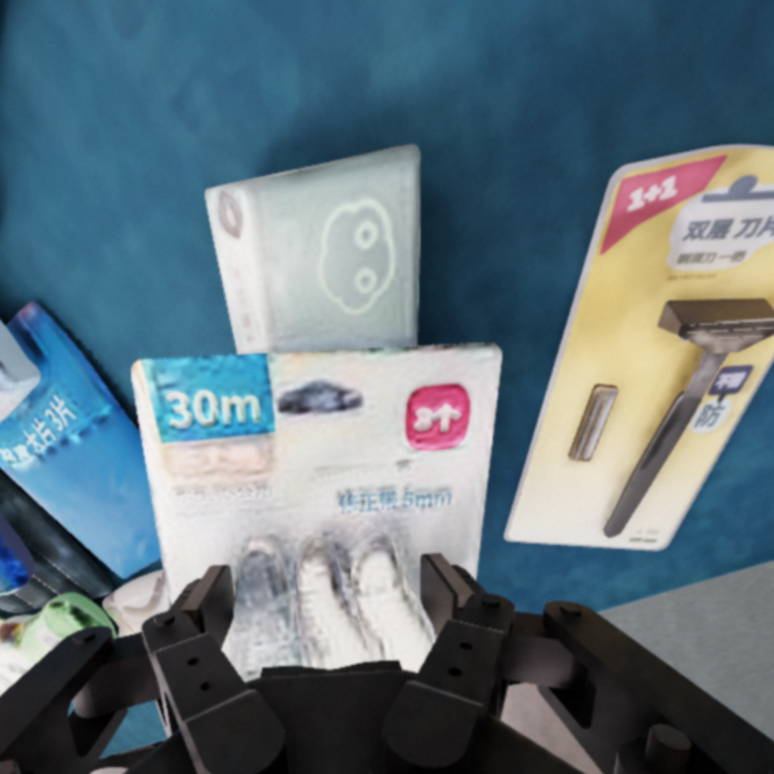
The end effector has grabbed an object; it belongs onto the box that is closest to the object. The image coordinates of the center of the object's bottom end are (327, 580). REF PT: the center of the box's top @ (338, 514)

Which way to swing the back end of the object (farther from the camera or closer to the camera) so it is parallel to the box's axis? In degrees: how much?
farther, 18°
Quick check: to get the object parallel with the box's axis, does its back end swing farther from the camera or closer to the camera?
farther
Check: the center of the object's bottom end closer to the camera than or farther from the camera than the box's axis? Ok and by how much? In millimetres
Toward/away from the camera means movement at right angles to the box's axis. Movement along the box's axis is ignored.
0 mm
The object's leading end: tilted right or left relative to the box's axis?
left
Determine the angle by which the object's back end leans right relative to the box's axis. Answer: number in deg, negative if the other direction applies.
6
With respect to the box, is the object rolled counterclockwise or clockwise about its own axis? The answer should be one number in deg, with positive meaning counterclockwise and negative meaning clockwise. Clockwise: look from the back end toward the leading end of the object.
-2
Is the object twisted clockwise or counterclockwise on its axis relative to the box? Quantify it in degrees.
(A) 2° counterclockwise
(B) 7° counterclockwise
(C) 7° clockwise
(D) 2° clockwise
D
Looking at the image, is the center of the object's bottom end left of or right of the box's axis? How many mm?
0 mm
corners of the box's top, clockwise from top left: (194, 181), (423, 143), (410, 681), (301, 676)
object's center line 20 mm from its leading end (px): (329, 604)
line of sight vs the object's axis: 25°
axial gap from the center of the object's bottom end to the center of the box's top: 49 mm
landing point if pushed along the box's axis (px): (338, 515)
